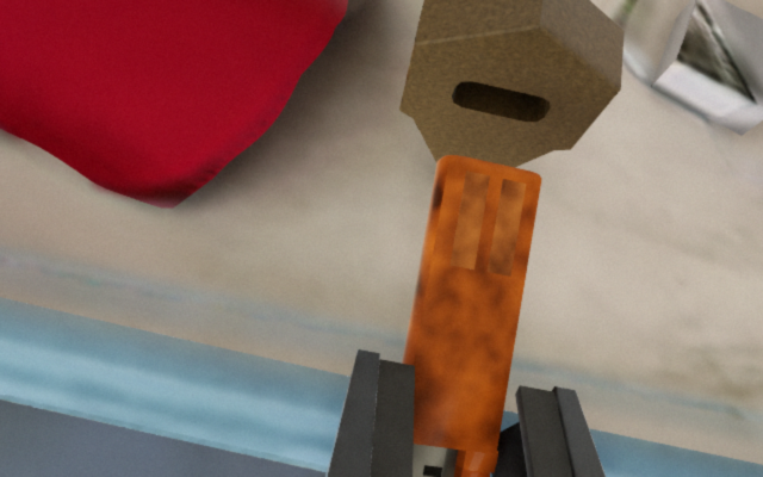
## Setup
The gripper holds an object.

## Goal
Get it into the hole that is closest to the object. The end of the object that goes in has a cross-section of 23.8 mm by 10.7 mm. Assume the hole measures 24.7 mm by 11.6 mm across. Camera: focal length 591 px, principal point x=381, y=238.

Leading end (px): x=490, y=166
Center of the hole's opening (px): x=500, y=102
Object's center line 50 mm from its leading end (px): x=452, y=386
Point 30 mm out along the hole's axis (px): x=485, y=207
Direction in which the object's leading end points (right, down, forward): [0.18, -0.98, 0.06]
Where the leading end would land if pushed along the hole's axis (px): x=502, y=80
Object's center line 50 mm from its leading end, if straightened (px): x=457, y=387
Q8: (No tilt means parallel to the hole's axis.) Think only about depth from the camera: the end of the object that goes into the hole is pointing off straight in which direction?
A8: Toward the camera
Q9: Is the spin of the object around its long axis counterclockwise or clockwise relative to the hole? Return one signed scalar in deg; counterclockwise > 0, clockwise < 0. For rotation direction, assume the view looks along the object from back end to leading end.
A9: -8
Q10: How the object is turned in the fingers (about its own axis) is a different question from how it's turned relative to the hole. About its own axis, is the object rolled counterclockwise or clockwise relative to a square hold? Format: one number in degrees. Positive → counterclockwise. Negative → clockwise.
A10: -6
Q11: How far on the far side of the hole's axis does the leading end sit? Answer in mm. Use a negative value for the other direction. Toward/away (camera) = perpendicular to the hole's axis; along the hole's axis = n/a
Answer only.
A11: -8.8
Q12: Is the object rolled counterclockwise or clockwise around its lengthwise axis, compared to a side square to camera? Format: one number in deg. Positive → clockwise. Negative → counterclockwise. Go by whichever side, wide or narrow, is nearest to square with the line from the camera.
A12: 19
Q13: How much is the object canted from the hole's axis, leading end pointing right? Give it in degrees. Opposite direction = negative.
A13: 1
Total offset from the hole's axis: 8.8 mm
